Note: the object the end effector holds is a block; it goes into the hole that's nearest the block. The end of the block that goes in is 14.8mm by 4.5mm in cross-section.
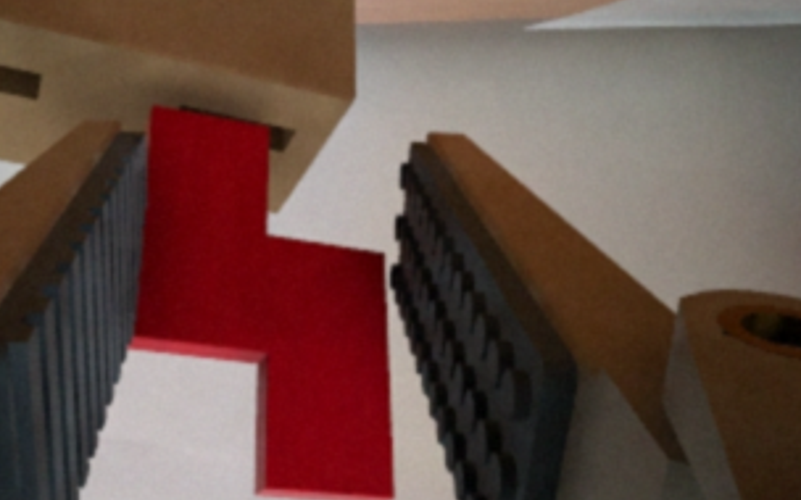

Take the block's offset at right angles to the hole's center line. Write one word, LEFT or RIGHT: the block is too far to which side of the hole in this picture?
LEFT
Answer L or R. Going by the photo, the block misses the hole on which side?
L
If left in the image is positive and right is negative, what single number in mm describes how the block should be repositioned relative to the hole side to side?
-3.3 mm
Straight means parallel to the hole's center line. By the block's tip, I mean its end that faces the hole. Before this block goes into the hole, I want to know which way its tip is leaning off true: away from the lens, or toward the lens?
Toward the lens
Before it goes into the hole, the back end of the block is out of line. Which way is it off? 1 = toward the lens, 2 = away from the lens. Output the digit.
2
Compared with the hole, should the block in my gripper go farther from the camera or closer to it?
It should go farther from the camera.
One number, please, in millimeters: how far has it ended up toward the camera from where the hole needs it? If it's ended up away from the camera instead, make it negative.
+5.8 mm
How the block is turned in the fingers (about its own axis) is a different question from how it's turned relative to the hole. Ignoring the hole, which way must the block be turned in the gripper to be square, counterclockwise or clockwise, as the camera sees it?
It must be turned counterclockwise in the gripper.
